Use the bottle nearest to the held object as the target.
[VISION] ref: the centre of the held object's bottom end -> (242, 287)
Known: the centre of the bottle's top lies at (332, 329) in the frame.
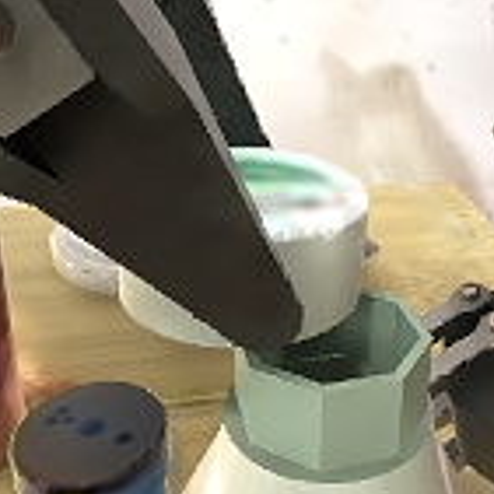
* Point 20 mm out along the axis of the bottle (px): (336, 184)
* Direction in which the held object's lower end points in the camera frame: [-0.07, 0.94, 0.33]
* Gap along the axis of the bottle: 4.0 mm
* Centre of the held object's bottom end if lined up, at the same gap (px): (333, 302)
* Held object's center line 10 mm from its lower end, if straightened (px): (240, 216)
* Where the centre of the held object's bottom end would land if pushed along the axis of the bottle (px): (242, 314)

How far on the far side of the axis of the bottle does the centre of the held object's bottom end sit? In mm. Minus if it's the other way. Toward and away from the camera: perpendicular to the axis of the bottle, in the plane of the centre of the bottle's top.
3.9

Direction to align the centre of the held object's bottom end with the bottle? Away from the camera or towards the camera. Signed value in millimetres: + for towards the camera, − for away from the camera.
3.9

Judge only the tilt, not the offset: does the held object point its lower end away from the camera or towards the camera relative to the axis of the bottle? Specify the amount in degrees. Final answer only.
Towards, 1°

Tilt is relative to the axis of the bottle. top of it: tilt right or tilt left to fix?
left

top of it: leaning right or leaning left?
right

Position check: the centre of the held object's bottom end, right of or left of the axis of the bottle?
Left
